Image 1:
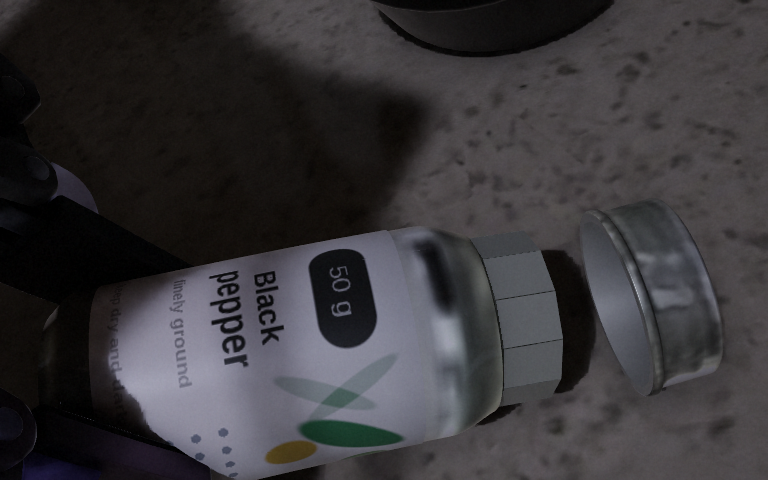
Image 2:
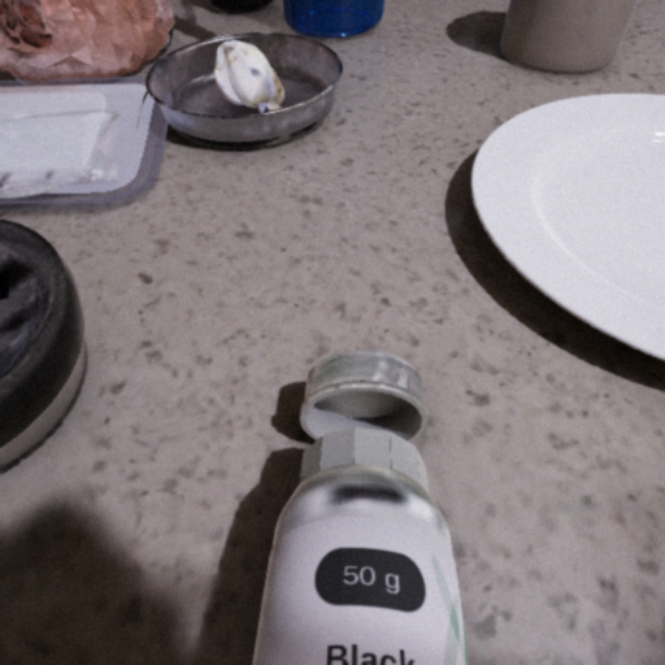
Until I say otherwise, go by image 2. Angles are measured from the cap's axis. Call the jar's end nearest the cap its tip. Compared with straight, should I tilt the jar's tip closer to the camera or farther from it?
Closer to the camera.
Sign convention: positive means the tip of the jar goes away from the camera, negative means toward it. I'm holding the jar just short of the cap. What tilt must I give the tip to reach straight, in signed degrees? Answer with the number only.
-12
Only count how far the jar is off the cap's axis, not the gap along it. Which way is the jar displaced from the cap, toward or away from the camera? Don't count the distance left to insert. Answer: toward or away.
toward
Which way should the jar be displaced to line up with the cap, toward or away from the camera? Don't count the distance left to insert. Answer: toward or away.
away
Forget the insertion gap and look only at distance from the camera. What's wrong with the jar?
Too close to the camera.
